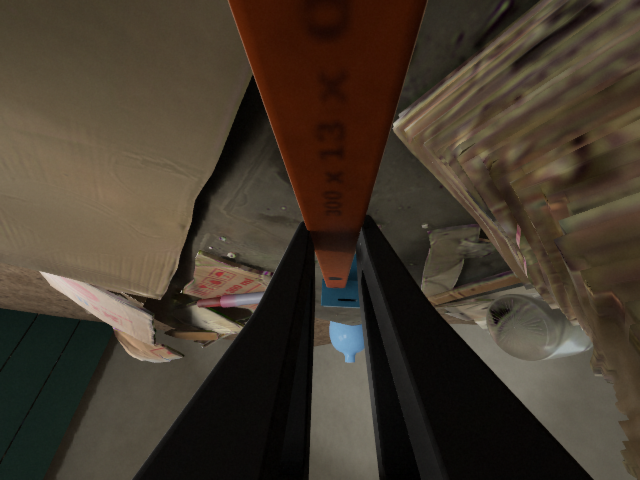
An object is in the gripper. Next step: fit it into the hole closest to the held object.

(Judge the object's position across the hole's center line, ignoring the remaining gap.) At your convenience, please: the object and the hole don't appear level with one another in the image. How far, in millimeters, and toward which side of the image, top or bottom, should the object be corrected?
Toward the bottom, 9.5 mm

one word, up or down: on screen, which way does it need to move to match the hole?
down
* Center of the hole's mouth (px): x=347, y=300
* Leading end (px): x=336, y=287
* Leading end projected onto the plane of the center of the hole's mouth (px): x=336, y=288
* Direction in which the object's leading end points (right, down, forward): [0.07, 0.31, 0.95]

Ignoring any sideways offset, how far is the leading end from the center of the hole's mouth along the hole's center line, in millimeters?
Hard to tell when looking along the axis: roughly 0 to 9 mm. A side view would settle it.
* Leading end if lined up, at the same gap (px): x=347, y=300
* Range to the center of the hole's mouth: 19.2 cm
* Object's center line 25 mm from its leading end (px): x=335, y=283
